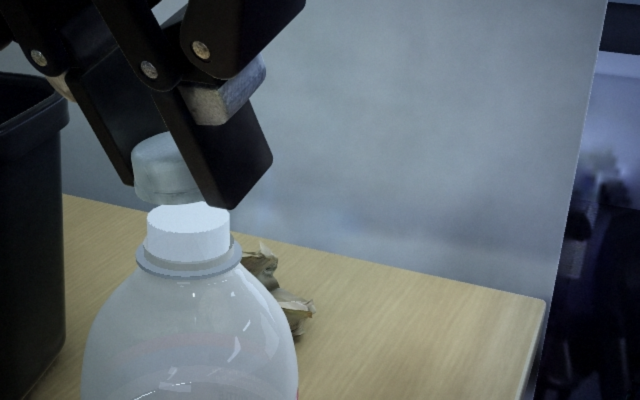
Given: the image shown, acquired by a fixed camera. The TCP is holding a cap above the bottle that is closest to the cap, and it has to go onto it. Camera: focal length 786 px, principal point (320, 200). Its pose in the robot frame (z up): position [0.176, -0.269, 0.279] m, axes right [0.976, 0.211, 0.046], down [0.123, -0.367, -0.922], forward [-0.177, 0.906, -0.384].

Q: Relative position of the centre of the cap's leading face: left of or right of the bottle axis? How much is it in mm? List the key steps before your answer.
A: Bottom at (188, 183), bottle at (188, 215)
Gap along the axis ≈ 8.7 mm
Pushed straight on, it lands at (189, 213)
Its miss has a component of 0.3 px right
Scale that way ≈ 3.72 px/mm
Offset = 0.3 / 3.72 = 0.1 mm
So: Right, 0.1 mm

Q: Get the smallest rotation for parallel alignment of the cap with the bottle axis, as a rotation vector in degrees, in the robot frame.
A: [-3, 7, 0]

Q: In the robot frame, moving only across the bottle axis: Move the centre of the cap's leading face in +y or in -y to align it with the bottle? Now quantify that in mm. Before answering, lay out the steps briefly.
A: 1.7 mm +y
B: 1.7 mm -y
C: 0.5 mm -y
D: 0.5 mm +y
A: Move right ≈ -0.1 mm, along [0.93, 0.36, 0.00]
Move away from the camera ≈ -1.8 mm, along [-0.36, 0.93, 0.00]
y: -0.1 × 0.36 + -1.8 × 0.93 = -1.7 mm
So: B

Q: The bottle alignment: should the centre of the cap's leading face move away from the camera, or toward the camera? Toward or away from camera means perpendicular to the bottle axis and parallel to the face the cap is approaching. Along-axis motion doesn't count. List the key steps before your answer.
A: Bottom at (188, 183), bottle at (188, 215)
Gap along the axis ≈ 8.7 mm
Pushed straight on, it lands at (189, 213)
Its miss has a component of 2.6 px away from the camera
Scale that way ≈ 1.48 px/mm
Offset = 2.6 / 1.48 = 1.8 mm
So: Toward

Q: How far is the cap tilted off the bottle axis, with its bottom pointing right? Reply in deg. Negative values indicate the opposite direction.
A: 8

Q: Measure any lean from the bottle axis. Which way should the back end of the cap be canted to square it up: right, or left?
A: It should be canted right.
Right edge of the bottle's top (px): (230, 214)
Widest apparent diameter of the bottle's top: 83 px
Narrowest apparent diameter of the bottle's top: 33 px
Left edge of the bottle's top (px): (146, 216)
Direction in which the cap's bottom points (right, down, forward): [0.09, 0.91, 0.41]
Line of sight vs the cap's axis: 68 degrees
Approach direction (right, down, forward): [-0.05, 0.92, 0.38]
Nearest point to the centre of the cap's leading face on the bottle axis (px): (188, 185)
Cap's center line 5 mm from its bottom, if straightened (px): (188, 166)
